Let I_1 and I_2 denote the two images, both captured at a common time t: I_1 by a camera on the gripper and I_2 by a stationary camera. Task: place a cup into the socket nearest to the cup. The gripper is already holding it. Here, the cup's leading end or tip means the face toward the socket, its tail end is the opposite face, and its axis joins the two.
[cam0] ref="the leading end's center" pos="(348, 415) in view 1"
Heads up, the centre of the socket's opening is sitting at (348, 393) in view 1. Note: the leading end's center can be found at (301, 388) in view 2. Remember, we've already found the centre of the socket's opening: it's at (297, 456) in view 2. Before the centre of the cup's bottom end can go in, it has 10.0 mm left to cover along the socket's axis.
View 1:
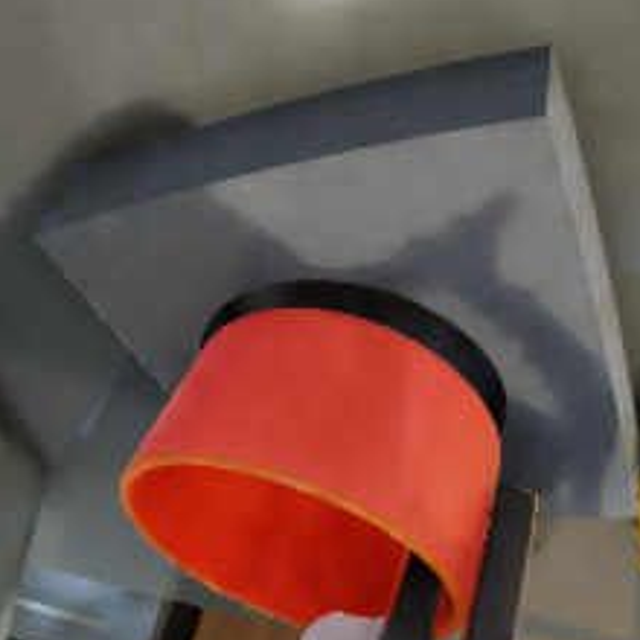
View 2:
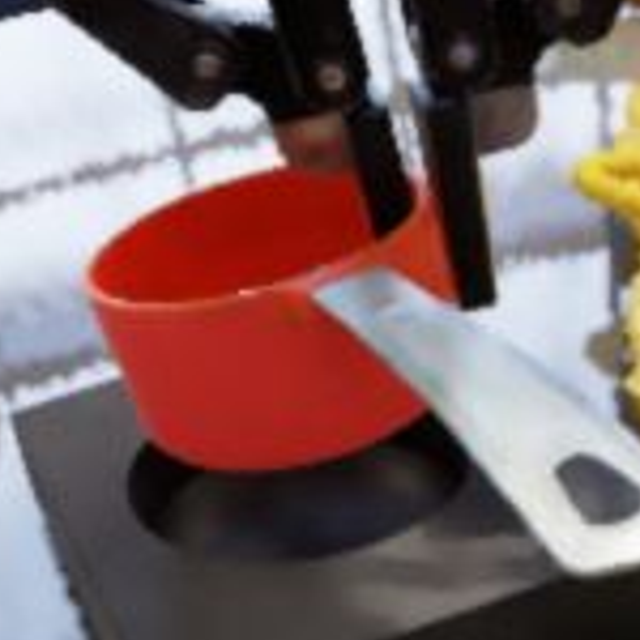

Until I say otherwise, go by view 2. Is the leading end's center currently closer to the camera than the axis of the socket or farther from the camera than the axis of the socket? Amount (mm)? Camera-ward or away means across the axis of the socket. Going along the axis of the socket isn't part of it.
7 mm farther

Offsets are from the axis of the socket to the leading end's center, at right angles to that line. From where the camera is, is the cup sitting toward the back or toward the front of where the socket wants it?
back

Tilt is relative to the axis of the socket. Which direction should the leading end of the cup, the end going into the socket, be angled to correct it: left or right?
left

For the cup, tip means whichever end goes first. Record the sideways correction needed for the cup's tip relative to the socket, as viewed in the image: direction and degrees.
Left, 6°

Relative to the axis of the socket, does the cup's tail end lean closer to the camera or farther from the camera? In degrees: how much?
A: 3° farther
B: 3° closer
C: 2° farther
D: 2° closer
C

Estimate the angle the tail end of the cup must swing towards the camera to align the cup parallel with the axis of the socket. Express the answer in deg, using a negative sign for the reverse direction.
2

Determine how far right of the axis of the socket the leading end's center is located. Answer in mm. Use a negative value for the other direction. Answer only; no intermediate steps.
3

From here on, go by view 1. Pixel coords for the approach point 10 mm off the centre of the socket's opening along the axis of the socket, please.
(337, 433)

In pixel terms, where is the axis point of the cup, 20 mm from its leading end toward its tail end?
(311, 503)

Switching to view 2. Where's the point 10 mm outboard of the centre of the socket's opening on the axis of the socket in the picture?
(288, 409)

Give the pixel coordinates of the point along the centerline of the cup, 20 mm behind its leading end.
(272, 289)

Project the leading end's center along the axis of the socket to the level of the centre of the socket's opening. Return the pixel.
(309, 435)

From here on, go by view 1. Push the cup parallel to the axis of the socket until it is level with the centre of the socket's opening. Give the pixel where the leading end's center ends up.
(360, 373)

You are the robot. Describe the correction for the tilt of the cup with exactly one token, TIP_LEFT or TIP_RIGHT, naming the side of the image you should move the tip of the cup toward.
TIP_LEFT

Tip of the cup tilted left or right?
Right
